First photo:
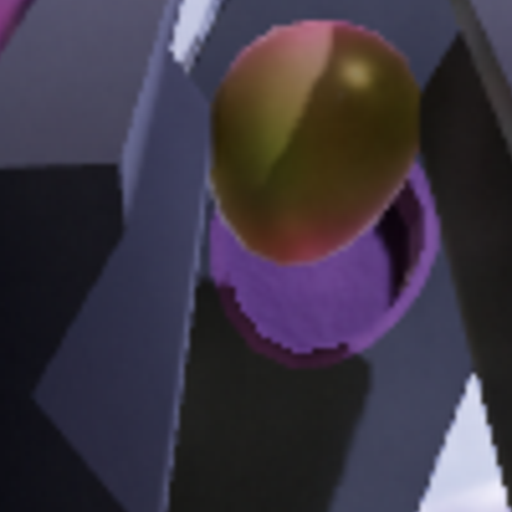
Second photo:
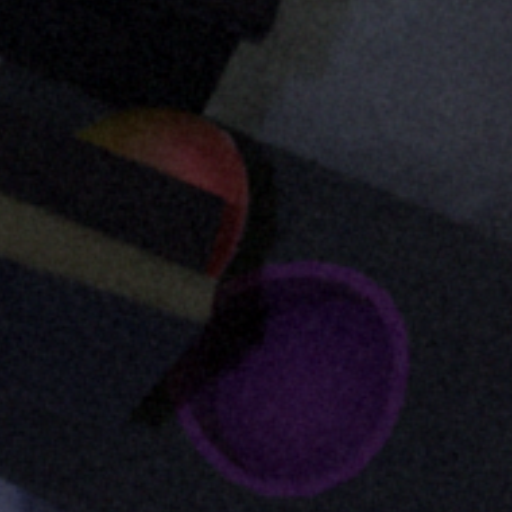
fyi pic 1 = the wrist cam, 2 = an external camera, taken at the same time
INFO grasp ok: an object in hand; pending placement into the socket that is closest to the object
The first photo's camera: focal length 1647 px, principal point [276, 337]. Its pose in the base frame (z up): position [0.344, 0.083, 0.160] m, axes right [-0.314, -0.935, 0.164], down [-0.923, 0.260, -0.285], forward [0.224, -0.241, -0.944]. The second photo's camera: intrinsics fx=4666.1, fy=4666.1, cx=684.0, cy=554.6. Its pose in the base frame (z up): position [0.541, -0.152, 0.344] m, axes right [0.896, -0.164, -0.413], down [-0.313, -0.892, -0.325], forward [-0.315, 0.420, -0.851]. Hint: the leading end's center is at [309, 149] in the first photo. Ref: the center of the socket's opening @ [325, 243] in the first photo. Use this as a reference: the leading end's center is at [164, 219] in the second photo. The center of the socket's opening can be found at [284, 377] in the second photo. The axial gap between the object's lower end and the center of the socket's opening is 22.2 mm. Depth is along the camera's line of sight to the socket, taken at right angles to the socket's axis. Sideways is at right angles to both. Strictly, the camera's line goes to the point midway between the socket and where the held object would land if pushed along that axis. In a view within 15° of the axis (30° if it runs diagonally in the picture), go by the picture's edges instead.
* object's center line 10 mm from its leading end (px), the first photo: [333, 118]
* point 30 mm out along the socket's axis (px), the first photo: [399, 113]
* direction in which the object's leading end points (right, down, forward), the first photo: [-0.16, 0.13, 0.98]
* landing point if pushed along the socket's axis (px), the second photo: [292, 317]
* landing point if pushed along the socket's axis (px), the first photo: [266, 242]

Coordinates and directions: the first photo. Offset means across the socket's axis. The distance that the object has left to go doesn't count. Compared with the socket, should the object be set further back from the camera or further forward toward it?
Further back

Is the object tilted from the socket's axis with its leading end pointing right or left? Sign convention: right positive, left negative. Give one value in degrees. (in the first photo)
-4

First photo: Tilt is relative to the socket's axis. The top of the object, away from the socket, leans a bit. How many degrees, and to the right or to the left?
4° to the right

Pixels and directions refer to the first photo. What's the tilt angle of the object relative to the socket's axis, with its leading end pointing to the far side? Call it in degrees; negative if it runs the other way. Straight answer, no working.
+8

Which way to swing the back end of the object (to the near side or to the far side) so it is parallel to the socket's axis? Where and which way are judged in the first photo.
far side

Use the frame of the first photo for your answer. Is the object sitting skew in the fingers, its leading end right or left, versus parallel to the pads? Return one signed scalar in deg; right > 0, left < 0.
-11

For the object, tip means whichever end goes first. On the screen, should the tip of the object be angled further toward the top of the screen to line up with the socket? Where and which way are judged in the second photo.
No

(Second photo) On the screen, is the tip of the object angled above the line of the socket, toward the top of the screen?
Yes

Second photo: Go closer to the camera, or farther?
Closer.

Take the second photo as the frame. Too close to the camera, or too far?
Too far.
